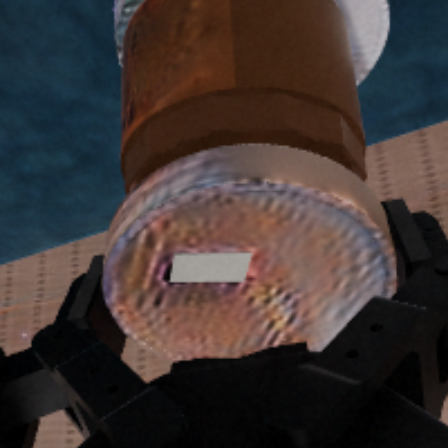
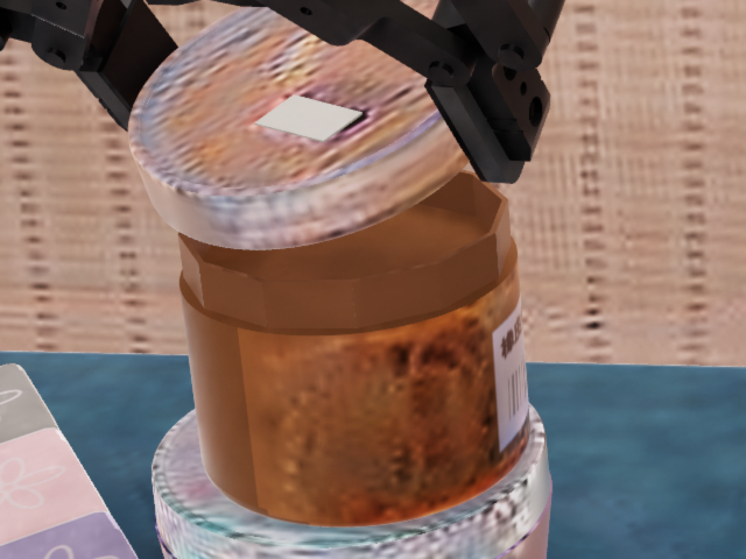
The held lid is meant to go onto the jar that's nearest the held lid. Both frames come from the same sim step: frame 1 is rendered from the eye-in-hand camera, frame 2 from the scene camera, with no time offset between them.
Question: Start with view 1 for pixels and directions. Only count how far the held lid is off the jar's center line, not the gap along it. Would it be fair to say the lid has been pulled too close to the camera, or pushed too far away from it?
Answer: pulled

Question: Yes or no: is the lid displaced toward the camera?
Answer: Yes

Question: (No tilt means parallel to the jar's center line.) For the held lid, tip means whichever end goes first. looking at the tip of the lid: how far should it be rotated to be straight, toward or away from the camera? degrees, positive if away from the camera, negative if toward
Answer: -18°

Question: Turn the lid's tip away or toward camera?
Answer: toward

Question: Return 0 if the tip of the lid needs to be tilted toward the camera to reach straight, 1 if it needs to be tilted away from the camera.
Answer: 0
